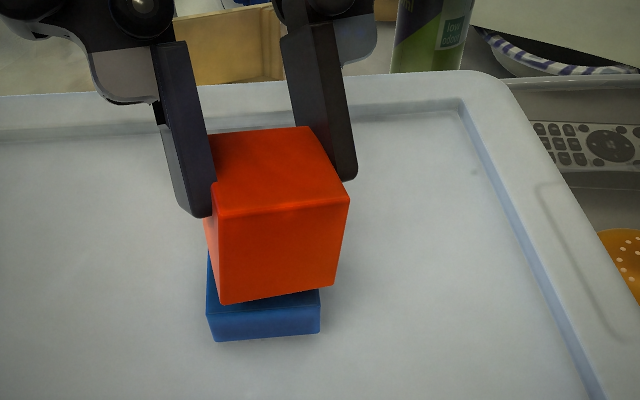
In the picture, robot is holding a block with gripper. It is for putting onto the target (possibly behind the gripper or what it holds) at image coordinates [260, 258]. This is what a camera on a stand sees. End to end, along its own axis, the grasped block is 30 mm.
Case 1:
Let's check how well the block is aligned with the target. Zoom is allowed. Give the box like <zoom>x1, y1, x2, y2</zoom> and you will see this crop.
<zoom>90, 80, 410, 400</zoom>
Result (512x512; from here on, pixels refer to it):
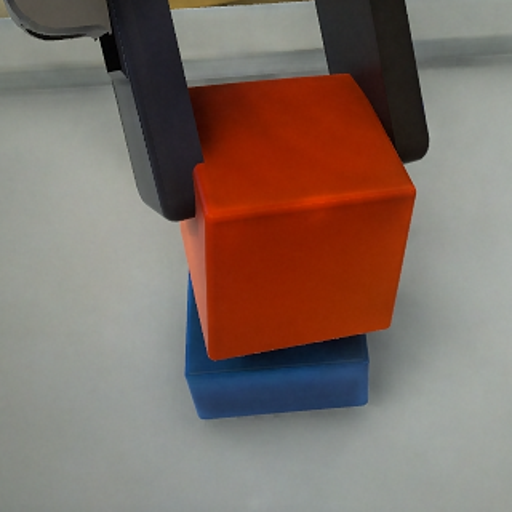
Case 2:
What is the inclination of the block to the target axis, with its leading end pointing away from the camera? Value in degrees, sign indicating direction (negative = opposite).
-7
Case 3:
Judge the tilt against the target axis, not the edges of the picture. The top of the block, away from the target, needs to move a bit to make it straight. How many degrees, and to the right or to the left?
7° to the left
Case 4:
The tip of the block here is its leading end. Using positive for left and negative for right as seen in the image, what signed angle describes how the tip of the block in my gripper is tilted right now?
7°
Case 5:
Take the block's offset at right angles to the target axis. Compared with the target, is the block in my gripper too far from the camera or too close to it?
It's too close to the camera.
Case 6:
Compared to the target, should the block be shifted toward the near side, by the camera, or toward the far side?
Toward the far side, 2.9 mm.
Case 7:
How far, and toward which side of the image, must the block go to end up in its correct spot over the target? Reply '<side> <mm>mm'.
left 1.4mm
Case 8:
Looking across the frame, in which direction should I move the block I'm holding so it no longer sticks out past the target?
To the left.
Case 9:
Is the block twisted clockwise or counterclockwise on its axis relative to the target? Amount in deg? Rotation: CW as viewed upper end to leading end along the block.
Counterclockwise, 11 degrees
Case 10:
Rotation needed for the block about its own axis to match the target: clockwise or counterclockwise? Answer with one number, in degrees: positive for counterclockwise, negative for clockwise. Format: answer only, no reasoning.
-11
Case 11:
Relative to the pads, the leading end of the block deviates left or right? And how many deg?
Left, 3 degrees
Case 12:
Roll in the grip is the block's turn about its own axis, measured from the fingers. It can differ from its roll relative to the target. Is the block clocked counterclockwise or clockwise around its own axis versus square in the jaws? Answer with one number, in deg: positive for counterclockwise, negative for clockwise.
-8
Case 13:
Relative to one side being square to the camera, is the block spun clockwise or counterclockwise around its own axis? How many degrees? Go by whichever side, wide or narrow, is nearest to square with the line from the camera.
Counterclockwise, 16 degrees
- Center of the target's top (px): (273, 285)
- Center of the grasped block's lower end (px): (281, 277)
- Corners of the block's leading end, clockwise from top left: (179, 229), (339, 207), (392, 331), (208, 365)
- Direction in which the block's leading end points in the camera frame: [-0.11, 0.75, 0.65]
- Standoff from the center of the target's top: 6.0 mm
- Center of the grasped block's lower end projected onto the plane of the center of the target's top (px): (283, 298)
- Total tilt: 10 degrees
